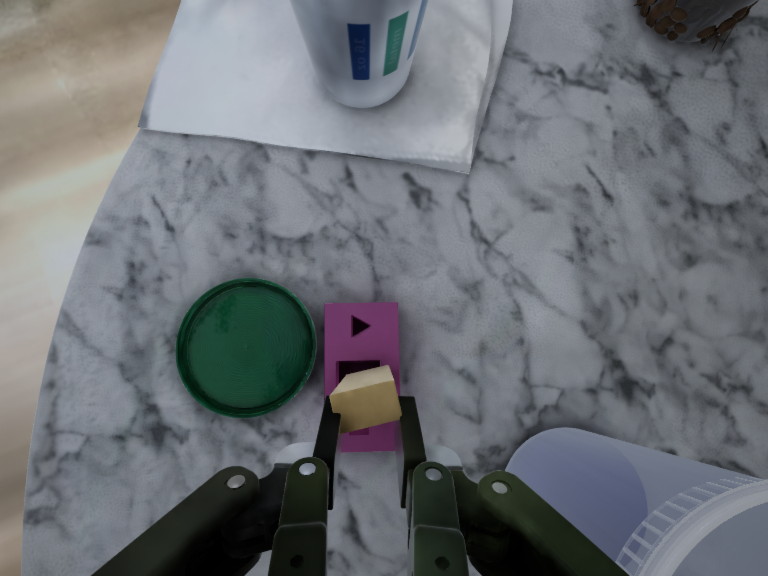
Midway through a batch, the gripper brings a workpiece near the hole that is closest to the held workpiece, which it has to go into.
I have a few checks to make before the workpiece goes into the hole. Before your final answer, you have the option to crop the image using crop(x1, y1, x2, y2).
crop(300, 310, 430, 440)
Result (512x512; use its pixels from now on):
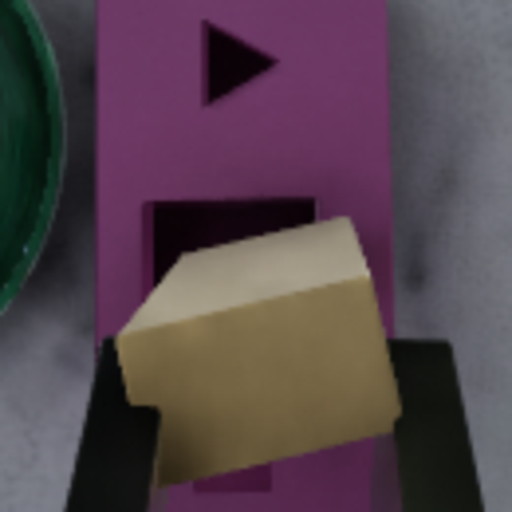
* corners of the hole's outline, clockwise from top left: (140, 201), (318, 197), (320, 306), (140, 311)
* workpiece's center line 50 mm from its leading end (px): (266, 341)
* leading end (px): (276, 285)
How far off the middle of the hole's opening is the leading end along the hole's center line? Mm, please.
Hard to tell from nearly end-on: roughly 0 to 9 mm. A look from the side would settle it.
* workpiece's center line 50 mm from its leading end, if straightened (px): (273, 337)
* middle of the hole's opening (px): (230, 253)
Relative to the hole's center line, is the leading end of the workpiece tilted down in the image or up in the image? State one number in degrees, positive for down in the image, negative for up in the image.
0
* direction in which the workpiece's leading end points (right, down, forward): [-0.02, 0.13, 0.99]
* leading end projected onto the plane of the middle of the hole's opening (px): (276, 283)
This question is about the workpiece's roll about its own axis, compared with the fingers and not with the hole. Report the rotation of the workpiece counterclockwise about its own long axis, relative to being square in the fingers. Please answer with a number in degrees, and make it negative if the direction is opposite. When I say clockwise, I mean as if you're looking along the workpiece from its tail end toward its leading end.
15
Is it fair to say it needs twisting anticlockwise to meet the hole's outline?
No
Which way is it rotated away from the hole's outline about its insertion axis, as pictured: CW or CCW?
CCW
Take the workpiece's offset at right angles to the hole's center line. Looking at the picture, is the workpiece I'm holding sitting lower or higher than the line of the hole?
lower
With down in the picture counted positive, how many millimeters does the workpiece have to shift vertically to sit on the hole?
-4.3 mm
